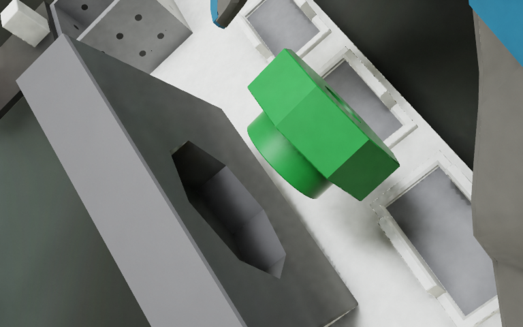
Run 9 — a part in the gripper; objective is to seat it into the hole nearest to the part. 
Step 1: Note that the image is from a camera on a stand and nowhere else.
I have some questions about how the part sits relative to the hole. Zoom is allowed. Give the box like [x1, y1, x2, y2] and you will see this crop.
[100, 37, 390, 327]
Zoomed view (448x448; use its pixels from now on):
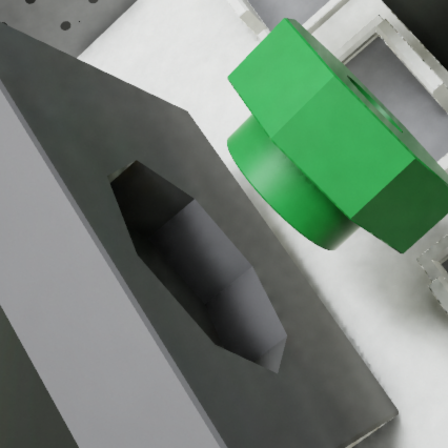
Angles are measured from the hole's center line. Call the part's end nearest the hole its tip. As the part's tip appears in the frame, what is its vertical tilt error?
Tip tilted down
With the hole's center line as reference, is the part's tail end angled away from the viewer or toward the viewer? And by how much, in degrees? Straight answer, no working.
1° toward
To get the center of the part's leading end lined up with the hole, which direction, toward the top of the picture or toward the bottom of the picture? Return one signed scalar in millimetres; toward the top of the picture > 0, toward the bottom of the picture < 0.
-0.5
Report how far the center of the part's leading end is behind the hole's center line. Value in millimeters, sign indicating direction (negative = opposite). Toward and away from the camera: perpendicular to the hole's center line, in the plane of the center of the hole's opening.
-0.4
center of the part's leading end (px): [281, 193]
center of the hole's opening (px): [203, 261]
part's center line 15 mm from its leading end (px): [341, 135]
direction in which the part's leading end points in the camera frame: [-0.69, 0.68, 0.23]
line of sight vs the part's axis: 78°
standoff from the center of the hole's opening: 19.8 mm
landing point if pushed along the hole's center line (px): [201, 259]
